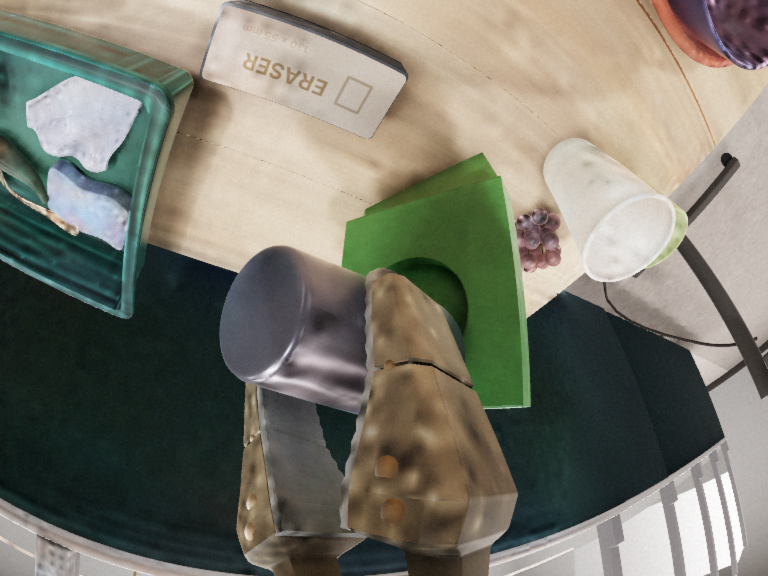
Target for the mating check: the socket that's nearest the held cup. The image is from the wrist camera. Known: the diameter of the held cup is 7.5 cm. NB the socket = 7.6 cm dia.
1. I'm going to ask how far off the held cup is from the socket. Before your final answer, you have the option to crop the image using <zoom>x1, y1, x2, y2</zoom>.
<zoom>180, 190, 530, 540</zoom>
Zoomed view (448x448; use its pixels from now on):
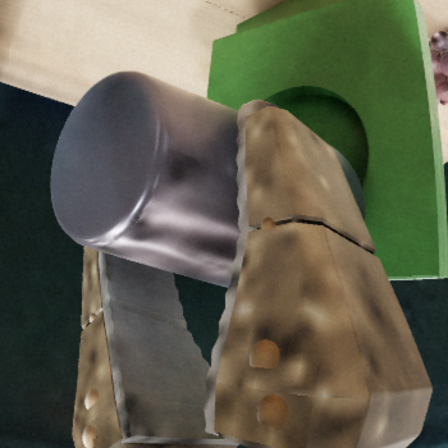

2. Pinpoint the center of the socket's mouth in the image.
(290, 161)

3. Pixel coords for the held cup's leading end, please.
(285, 217)

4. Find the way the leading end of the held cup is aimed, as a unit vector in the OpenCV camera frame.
[0.53, 0.32, 0.78]

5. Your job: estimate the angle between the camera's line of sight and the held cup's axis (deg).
30

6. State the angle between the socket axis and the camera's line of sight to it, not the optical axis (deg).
33

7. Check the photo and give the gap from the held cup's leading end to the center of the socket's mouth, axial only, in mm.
0.6

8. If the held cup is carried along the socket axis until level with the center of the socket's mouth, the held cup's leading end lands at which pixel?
(286, 217)

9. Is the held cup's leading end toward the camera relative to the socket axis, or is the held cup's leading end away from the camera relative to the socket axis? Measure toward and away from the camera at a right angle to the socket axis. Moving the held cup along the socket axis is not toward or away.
toward

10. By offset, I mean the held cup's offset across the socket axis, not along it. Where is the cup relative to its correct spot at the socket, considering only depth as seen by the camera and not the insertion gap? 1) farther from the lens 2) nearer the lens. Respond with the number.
2
